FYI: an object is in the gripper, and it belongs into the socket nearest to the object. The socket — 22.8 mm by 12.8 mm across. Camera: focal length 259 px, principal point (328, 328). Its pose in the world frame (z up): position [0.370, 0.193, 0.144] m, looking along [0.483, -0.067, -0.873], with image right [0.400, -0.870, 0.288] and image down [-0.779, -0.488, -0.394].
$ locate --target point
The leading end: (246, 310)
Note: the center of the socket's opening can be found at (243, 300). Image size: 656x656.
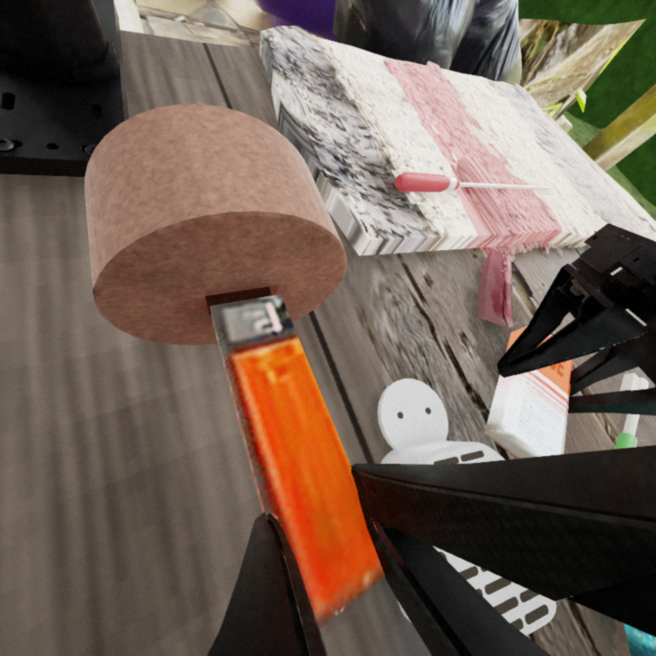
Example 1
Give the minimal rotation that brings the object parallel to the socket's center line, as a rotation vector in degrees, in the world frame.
[5, -5, -1]
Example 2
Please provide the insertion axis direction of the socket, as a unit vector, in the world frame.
[0.70, 0.71, 0.00]
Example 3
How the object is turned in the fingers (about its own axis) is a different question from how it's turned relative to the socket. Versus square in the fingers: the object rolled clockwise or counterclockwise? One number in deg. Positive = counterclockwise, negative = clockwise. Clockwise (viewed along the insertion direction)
-1.3
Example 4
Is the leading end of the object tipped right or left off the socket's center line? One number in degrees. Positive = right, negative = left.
-2.3
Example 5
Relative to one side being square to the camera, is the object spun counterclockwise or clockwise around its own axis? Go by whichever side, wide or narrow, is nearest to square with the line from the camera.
Clockwise
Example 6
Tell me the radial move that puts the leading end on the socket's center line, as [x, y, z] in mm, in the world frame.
[-0.1, 0.1, -0.1]
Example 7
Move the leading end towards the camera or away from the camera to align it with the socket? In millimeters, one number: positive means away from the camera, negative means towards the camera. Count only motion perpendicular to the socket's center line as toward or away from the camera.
0
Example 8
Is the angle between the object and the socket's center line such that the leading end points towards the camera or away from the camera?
Away
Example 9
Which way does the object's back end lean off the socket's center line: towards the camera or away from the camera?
Towards
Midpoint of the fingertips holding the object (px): (316, 516)
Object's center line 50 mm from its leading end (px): (299, 466)
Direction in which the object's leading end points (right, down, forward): [-0.39, -0.84, 0.38]
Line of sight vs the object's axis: 57.6°
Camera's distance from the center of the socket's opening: 9.3 cm
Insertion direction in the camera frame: [-0.34, -0.89, 0.29]
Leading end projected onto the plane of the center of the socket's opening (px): (243, 299)
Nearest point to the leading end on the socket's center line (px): (246, 310)
